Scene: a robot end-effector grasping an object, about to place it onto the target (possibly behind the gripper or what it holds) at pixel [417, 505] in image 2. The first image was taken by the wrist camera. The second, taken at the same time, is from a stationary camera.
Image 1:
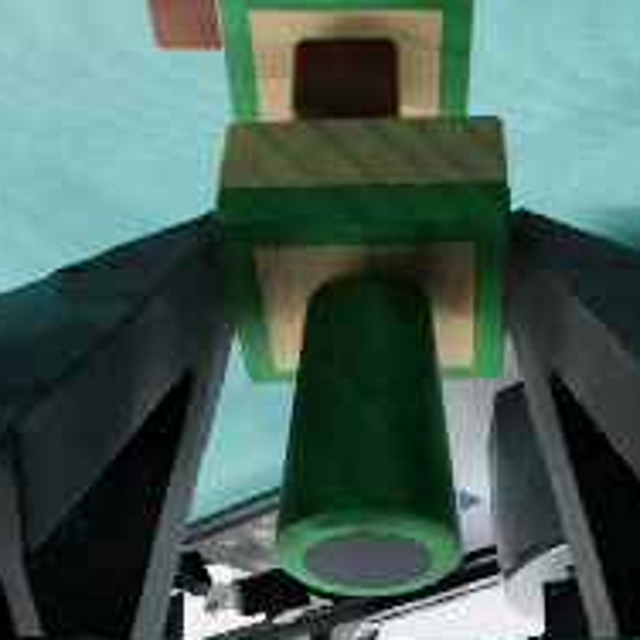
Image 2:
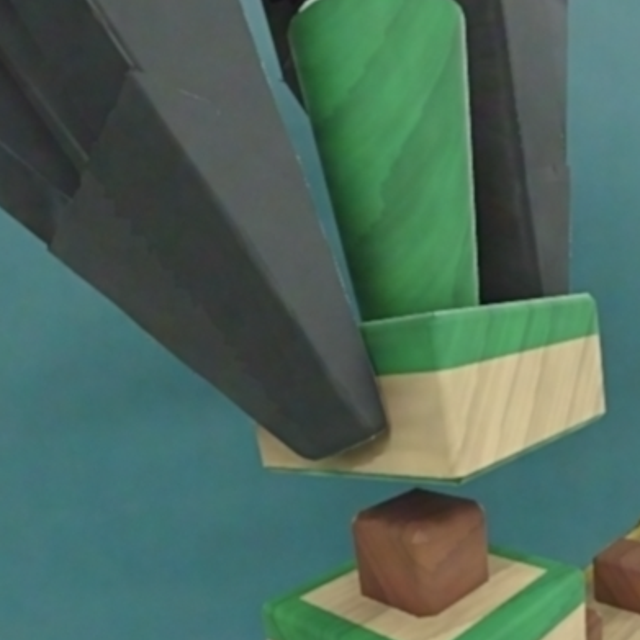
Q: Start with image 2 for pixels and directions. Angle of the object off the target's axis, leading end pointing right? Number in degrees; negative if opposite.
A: +4
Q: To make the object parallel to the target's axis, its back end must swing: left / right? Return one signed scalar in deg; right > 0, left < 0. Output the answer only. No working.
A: +4
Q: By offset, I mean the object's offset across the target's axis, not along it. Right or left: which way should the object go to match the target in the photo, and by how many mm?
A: Left, 3.6 mm
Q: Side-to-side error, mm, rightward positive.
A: 3.6 mm
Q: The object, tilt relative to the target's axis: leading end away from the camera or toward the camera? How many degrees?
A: toward, 4°
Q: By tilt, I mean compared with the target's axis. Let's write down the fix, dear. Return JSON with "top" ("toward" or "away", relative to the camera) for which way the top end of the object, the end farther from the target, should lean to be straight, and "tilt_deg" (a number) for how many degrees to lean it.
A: {"top": "toward", "tilt_deg": 4}
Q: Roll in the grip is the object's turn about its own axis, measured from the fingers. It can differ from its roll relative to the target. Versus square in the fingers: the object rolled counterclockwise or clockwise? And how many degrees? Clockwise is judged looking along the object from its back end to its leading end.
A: counterclockwise, 2°
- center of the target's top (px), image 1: (345, 143)
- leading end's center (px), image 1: (369, 204)
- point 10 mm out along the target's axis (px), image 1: (344, 210)
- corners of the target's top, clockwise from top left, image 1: (290, 110), (397, 110), (397, 174), (296, 174)
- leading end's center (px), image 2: (439, 444)
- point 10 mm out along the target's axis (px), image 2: (409, 430)
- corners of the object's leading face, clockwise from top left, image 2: (260, 473), (428, 419), (609, 417), (460, 489)
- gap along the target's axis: 7.6 mm
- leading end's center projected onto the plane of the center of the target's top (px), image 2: (444, 501)
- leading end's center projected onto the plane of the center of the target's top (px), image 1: (370, 154)
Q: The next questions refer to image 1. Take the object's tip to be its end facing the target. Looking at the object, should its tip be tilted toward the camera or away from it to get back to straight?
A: toward
